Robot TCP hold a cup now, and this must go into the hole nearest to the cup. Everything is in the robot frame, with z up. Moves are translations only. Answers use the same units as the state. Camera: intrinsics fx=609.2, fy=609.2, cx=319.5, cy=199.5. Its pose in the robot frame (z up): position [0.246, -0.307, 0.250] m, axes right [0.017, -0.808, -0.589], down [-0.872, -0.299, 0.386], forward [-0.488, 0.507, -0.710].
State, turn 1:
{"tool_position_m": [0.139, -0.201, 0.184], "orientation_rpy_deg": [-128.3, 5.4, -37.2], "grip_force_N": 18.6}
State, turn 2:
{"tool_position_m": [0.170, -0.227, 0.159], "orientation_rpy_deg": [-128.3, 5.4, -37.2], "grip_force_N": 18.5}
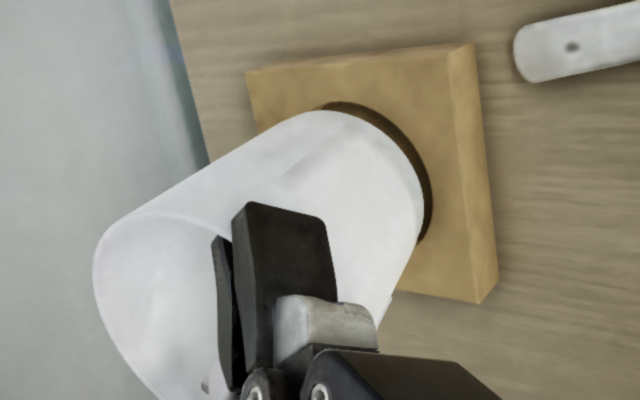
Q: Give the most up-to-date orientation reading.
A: [-128.3, 5.4, -37.2]

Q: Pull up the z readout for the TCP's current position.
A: 0.159

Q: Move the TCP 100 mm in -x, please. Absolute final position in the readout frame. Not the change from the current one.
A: [0.070, -0.227, 0.159]

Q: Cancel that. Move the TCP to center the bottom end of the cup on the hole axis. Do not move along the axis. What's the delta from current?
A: [-0.006, 0.005, 0.000]
